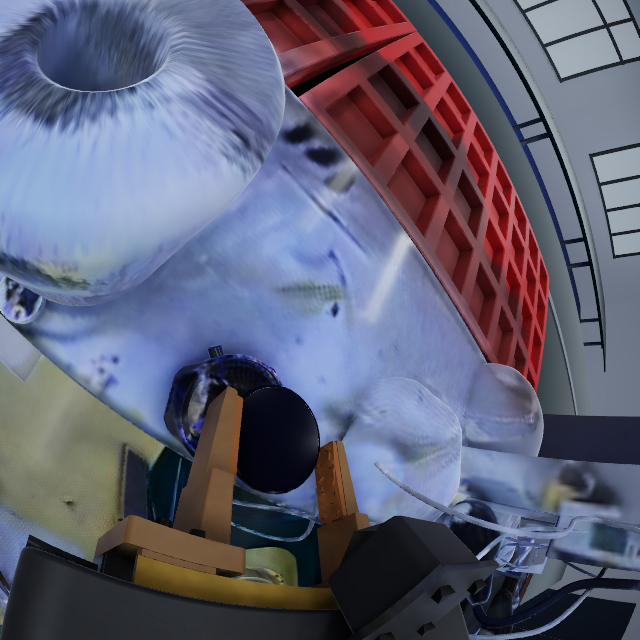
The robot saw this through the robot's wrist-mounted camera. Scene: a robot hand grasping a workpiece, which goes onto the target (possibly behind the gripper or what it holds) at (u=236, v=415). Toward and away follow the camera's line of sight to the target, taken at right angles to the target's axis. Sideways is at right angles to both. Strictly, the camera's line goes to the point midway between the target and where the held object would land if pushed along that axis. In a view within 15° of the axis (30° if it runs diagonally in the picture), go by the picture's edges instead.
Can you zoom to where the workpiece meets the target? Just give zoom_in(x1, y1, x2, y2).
zoom_in(140, 320, 410, 590)
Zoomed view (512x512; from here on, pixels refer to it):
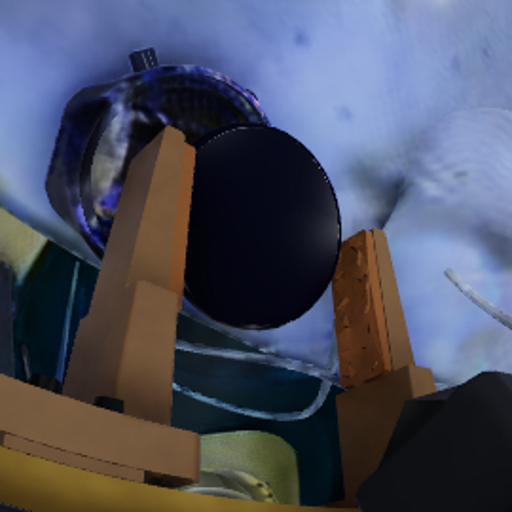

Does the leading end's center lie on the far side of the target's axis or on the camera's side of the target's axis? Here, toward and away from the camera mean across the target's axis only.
far side

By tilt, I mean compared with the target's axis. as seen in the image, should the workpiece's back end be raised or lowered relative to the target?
it should be lowered.

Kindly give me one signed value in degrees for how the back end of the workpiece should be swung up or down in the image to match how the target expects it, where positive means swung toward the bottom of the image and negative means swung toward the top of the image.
+16°

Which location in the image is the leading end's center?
[254, 226]

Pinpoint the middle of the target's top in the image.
[182, 180]

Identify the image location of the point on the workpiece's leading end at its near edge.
[162, 186]

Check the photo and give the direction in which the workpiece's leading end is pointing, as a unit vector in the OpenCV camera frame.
[-0.65, 0.33, 0.68]

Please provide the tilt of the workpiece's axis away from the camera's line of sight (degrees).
33 degrees

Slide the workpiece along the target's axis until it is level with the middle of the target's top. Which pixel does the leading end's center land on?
[236, 217]

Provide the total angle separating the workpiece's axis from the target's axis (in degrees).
17 degrees
